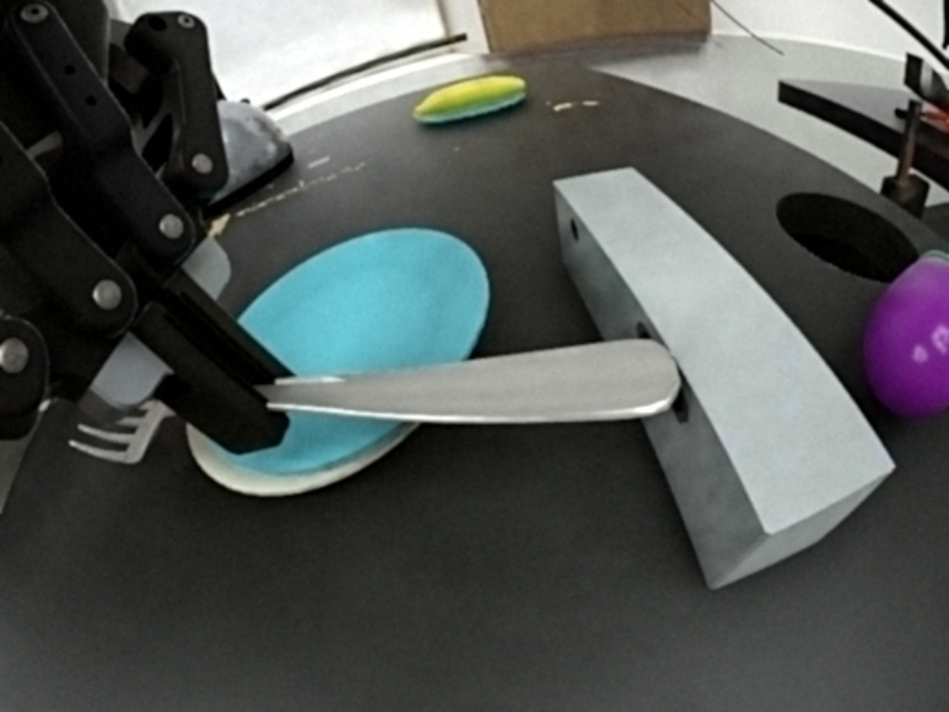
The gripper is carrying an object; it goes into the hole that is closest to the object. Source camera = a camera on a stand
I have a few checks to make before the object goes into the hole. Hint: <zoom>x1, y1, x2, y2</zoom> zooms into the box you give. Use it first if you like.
<zoom>320, 160, 840, 680</zoom>
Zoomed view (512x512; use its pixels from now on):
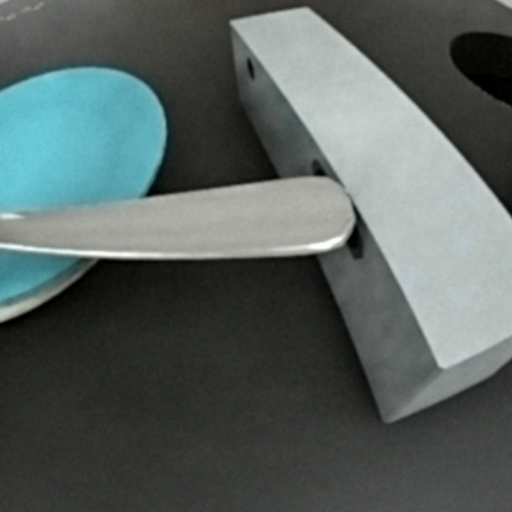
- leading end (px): (351, 207)
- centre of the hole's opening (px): (335, 206)
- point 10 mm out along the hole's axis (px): (287, 219)
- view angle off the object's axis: 78 degrees
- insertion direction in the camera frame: [0.97, -0.24, -0.06]
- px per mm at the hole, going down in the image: 5.2
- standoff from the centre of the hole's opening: 2 mm
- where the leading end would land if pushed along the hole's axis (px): (362, 204)
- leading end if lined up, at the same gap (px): (326, 209)
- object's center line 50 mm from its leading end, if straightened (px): (48, 280)
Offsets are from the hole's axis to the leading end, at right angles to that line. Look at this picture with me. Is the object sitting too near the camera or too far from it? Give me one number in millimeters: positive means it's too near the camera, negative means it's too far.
+13 mm
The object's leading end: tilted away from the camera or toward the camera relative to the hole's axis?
toward
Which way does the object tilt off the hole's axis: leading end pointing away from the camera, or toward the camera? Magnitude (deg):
toward, 10 degrees
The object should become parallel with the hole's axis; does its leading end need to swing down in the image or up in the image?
up
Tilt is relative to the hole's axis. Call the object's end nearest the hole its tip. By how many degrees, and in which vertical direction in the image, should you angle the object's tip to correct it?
9° up
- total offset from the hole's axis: 13 mm
